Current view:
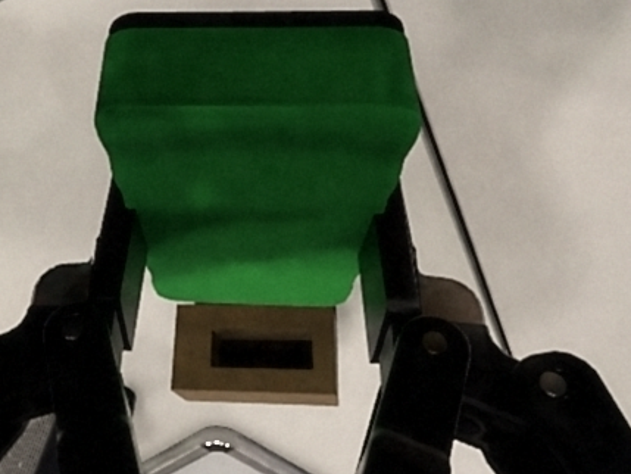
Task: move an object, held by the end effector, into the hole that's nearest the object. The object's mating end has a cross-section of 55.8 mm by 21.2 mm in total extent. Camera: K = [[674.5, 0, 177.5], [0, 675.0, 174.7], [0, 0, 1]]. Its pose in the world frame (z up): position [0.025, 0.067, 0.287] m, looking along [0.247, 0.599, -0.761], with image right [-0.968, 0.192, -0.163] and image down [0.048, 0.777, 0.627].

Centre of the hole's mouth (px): (260, 348)
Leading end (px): (250, 271)
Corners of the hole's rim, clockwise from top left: (211, 328), (312, 328), (313, 369), (209, 367)
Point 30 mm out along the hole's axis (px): (252, 334)
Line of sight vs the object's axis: 21 degrees
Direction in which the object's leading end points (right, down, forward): [0.09, 0.48, 0.87]
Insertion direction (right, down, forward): [0.24, 0.45, 0.86]

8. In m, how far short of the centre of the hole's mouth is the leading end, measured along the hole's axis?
Unclear when looking along the axis: roughly 0.1650 to 0.2050 m. A look from the side would help.
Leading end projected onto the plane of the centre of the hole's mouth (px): (301, 381)

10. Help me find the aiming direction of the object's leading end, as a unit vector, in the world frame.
[0.15, 0.91, -0.38]

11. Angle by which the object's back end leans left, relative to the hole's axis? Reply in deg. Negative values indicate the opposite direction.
-9

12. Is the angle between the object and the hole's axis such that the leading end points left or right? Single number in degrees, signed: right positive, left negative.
-9

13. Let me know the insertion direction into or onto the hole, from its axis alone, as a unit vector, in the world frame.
[0.00, 0.91, -0.41]

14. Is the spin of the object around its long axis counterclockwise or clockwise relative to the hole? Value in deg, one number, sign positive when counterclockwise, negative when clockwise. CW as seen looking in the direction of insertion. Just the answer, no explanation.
1

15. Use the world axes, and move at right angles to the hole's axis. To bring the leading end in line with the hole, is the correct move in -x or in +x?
+x

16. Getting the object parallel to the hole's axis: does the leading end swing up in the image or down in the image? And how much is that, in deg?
Up, 1 degree

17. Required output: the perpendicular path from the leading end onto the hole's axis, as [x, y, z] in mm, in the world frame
[21.8, -7.2, -15.8]

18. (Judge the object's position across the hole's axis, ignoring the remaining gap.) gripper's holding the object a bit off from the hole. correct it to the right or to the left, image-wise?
to the left

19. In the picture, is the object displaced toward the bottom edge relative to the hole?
Yes

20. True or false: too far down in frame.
True
